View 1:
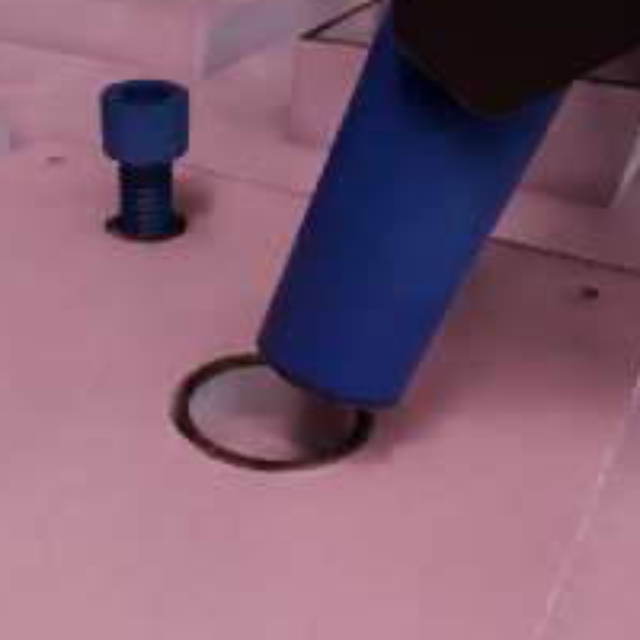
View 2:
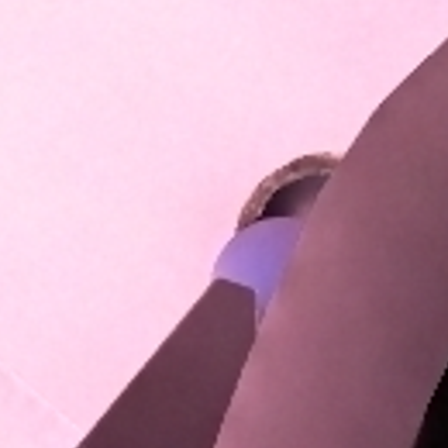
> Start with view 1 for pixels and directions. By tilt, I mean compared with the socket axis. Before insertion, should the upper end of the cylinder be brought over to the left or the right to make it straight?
left

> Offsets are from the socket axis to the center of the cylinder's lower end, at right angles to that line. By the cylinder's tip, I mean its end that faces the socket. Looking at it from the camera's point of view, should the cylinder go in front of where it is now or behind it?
behind

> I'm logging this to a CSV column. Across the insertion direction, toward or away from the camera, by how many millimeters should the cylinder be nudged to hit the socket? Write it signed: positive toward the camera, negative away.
-4.4

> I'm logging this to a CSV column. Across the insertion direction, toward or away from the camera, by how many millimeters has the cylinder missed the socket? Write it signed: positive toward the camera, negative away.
4.4

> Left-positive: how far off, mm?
-5.2 mm

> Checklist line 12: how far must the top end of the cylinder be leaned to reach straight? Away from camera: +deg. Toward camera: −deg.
-9°

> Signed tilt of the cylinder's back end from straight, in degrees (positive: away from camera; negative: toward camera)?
+9°

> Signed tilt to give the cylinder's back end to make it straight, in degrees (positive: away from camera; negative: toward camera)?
-9°
